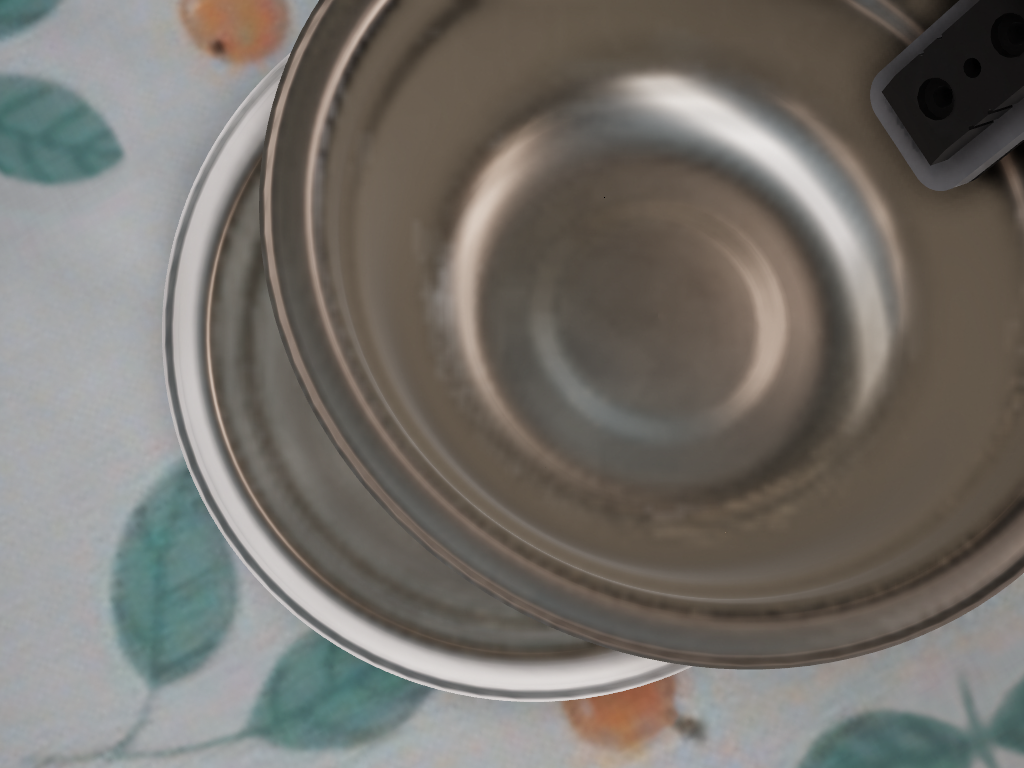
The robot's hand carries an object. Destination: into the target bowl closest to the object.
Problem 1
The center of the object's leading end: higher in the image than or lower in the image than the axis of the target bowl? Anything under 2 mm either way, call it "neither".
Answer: neither
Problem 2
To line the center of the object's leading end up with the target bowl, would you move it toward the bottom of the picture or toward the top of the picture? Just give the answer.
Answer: Up
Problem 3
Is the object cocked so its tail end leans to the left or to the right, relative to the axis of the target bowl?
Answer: Right
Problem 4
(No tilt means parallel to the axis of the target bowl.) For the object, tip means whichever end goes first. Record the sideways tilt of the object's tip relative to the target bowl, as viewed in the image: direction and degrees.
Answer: Left, 9°
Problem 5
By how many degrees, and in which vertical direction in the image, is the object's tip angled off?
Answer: 13° down
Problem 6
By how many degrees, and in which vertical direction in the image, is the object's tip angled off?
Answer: 13° down
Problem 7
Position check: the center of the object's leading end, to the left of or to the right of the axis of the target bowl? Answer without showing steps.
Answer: Right
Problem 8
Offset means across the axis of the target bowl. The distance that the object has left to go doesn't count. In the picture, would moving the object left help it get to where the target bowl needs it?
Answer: Yes
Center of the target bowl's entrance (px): (533, 325)
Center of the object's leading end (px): (655, 318)
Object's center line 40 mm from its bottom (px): (712, 224)
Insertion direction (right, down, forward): [0.02, 0.08, 1.00]
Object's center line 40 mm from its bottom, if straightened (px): (672, 286)
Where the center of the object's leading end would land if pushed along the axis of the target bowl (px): (649, 330)
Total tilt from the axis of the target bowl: 16°
